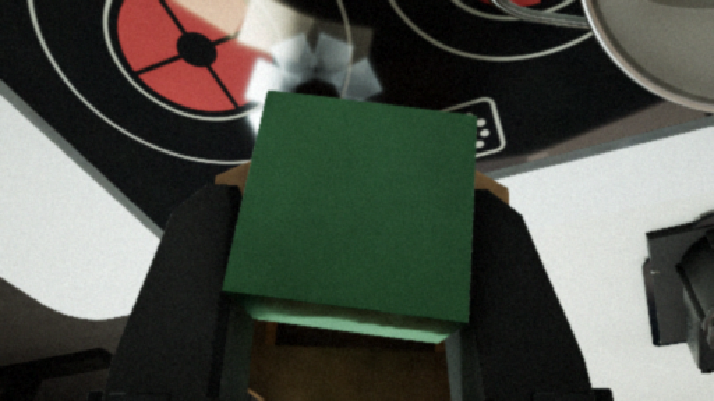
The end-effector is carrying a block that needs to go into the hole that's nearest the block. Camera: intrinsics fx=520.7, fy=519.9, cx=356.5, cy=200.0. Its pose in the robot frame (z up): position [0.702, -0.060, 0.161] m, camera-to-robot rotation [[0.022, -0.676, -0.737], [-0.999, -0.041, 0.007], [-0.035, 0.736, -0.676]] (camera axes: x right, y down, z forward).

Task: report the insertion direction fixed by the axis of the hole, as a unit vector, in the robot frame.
[-0.94, 0.00, -0.35]

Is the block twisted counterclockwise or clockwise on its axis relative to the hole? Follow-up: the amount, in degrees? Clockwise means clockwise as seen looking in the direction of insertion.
clockwise, 5 deg

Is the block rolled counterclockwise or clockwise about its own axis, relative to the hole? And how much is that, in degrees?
clockwise, 5 deg

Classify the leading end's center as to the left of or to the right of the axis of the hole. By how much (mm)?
left, 0.9 mm

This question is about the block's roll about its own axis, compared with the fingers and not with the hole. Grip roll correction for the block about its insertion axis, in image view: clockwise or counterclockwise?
counterclockwise

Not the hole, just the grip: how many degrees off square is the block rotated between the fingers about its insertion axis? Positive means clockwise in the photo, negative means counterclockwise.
8°

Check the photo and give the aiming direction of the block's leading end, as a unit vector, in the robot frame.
[-0.94, 0.02, -0.35]

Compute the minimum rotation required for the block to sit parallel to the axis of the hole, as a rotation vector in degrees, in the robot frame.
[0, 0, 1]

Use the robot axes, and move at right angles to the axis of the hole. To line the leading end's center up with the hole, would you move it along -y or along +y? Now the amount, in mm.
-y, 0.9 mm

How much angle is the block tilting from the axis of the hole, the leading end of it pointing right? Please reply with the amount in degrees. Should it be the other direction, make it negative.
-1

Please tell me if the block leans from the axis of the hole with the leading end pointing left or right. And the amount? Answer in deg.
left, 1 deg

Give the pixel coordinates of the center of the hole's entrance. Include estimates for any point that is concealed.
(358,263)

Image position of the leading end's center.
(355,242)

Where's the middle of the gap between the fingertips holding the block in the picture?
(349,210)

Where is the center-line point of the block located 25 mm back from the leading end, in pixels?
(359,197)

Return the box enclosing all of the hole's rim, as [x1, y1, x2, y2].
[265, 184, 445, 352]

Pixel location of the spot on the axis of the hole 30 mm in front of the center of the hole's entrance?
(360,221)

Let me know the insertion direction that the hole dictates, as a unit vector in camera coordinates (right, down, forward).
[-0.01, 0.38, 0.93]

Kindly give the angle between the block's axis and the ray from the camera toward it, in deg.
17 deg

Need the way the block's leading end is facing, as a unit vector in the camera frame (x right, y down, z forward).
[-0.03, 0.37, 0.93]

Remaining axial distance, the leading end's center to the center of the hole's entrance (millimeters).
16.2 mm

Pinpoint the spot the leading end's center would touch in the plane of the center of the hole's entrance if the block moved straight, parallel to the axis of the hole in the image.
(354,262)
